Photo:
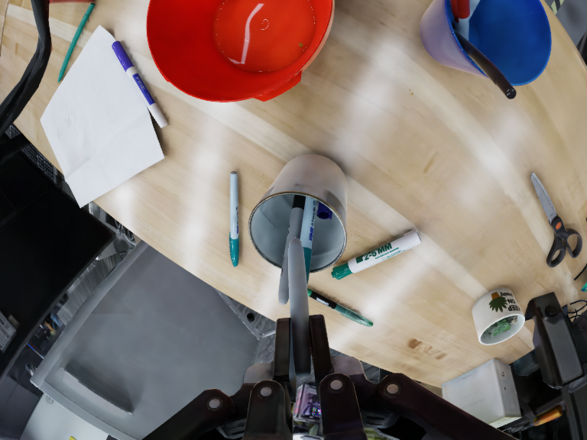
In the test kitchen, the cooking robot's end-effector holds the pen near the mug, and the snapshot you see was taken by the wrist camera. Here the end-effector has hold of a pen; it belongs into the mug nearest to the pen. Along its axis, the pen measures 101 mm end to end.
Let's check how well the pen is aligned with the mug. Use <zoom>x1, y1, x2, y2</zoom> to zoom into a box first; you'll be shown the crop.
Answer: <zoom>240, 170, 420, 350</zoom>
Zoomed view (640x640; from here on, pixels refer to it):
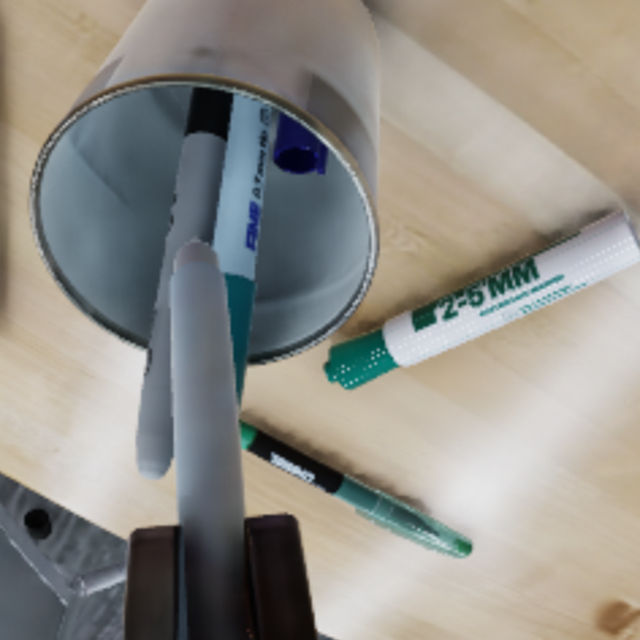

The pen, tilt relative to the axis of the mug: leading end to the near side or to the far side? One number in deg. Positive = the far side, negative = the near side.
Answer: +5

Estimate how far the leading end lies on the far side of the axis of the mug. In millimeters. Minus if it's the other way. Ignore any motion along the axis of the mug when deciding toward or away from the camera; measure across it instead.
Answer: -5.0

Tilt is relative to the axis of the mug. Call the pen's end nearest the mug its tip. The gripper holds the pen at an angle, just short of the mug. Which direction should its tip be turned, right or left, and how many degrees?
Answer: Right, 12 degrees

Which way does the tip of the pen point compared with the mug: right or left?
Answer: Left

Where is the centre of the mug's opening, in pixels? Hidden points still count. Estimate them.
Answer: (198, 240)

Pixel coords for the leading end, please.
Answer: (195, 237)

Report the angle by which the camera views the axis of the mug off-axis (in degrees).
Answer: 38

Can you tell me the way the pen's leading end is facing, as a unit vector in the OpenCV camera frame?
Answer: [-0.03, -0.52, 0.85]

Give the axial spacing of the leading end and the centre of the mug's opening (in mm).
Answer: 5.7

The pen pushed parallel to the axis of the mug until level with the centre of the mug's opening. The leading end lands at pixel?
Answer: (200, 221)

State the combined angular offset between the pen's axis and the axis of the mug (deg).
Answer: 13

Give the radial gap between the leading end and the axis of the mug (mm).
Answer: 5.0
